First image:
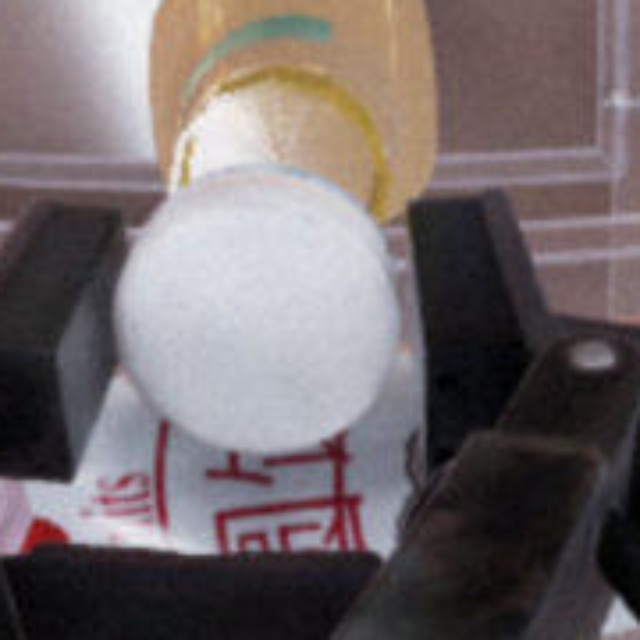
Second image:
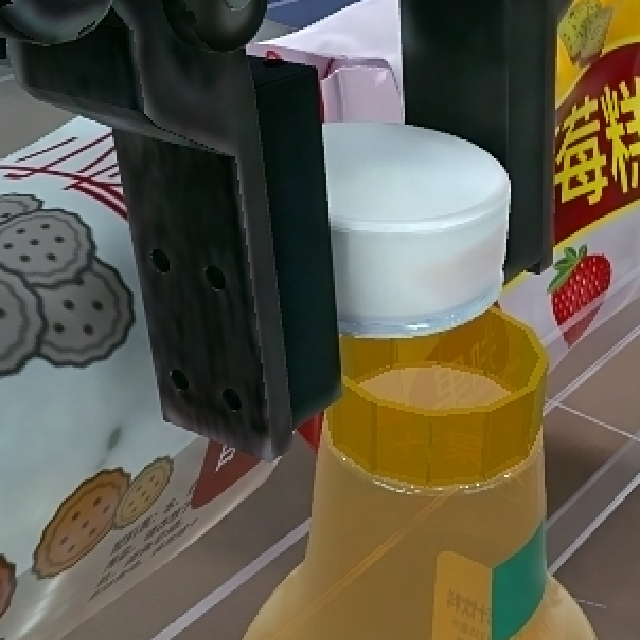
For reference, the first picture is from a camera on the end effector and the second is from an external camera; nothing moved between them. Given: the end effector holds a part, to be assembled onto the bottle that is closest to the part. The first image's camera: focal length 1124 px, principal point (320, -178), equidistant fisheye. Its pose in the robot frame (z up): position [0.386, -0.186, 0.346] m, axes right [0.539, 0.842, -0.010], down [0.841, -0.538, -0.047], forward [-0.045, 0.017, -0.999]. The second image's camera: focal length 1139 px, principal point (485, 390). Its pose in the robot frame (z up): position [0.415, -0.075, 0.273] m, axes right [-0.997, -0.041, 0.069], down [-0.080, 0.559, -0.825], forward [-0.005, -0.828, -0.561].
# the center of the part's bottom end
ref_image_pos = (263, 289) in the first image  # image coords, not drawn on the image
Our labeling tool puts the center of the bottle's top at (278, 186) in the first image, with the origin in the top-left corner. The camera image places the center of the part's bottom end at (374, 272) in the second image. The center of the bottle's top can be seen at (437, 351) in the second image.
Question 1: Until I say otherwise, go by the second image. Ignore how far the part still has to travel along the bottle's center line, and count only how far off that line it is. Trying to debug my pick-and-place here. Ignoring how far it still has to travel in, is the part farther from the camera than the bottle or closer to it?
Farther
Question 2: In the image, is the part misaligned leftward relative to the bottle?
Yes
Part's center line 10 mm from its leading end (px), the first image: (258, 314)
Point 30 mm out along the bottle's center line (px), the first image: (267, 252)
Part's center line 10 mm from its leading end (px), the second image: (376, 212)
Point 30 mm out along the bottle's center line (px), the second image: (447, 162)
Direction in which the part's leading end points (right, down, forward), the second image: [-0.09, 0.83, 0.56]
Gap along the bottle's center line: 7.5 mm
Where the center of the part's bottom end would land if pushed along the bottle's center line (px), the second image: (373, 315)
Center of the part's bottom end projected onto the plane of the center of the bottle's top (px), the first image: (266, 272)
